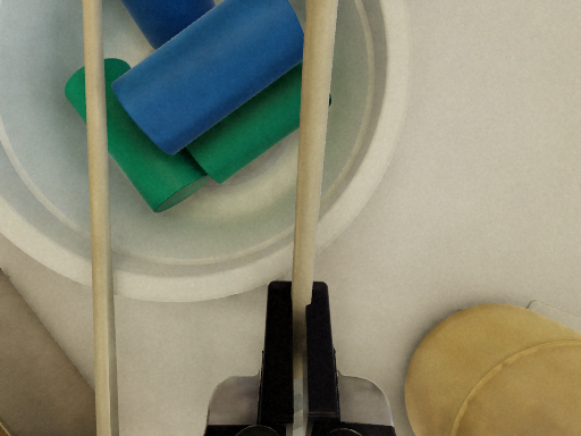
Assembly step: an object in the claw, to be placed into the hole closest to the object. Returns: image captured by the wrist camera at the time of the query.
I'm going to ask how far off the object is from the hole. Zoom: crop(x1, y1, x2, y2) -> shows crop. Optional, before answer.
crop(240, 306, 370, 436)
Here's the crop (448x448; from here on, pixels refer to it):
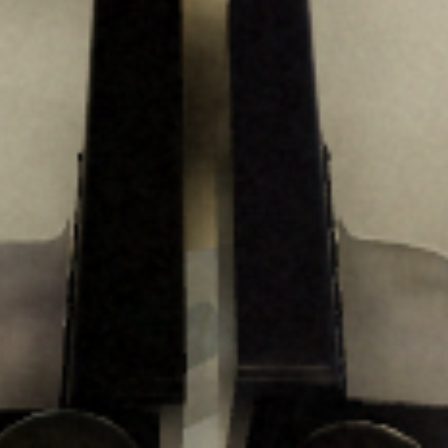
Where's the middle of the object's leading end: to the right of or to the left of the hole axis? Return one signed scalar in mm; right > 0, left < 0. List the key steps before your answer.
Leading end at (193, 230), hole at (194, 335)
Gap along the axis ≈ 14.6 mm
Pushed straight in, it lands at (188, 333)
Its miss has a component of 6.2 px left
Scale that way ≈ 9.68 px/mm
Offset = 6.2 / 9.68 = 0.6 mm
So: -0.6
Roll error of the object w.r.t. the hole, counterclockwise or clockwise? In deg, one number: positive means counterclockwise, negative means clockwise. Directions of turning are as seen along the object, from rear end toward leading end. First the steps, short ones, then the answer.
Across its leading end, its midline runs from (166, 232) to (220, 228)
Matched to the hole, that would run from (169, 241) to (217, 219)
So it's rolled about 21° clockwise
So: -21
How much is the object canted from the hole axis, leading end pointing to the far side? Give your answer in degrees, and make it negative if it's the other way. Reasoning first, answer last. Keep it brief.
Leading end at (193, 230)
20 mm back along its center line: (202, 97)
If it were straight, that would be at (201, 69)
The difference has a component of 25.5 px to the near side
At about 8.0 px/mm, that's 25.5 / 8.0 = 3.2 mm
Its rear end leans asin(3.2 / 20) = 9° that way, so its leading end points to the far side
So: 9
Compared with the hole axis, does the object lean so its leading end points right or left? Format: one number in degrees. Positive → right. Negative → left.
-1
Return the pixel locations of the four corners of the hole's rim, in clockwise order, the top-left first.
(151, 323), (209, 298), (237, 346), (178, 374)
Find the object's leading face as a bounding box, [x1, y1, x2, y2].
[164, 206, 223, 255]
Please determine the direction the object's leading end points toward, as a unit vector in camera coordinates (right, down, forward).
[-0.03, 0.84, 0.54]
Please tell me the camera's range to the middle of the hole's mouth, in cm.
13.4 cm
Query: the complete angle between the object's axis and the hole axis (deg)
9°
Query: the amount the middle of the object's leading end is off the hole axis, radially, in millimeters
0.6 mm
